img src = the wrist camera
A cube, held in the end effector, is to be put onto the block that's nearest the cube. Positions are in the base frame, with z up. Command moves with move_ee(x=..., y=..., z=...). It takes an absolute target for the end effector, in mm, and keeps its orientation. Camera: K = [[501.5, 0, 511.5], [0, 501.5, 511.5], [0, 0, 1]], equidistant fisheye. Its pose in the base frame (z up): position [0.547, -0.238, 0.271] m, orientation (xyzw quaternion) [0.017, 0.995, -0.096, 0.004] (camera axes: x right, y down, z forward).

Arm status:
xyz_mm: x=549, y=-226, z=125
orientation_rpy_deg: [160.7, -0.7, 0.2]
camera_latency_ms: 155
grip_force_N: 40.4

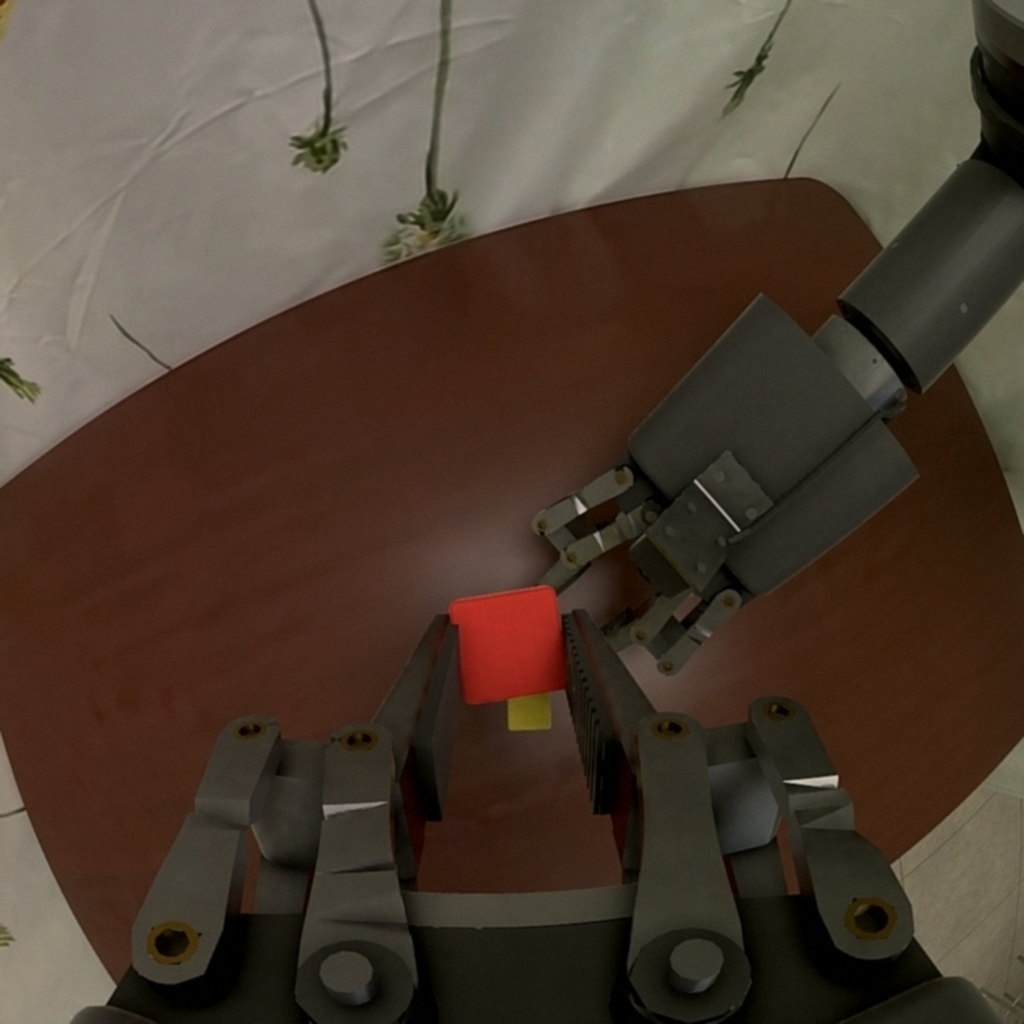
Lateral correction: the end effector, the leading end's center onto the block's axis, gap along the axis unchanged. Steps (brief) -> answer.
Now at x=549, y=-226, z=125
Move by x=-5, y=15, z=0
x: 549 - 5 = 544
y: -226 + 15 = -211
z: 125 + 0 = 125
Answer: move_ee(x=544, y=-211, z=125)
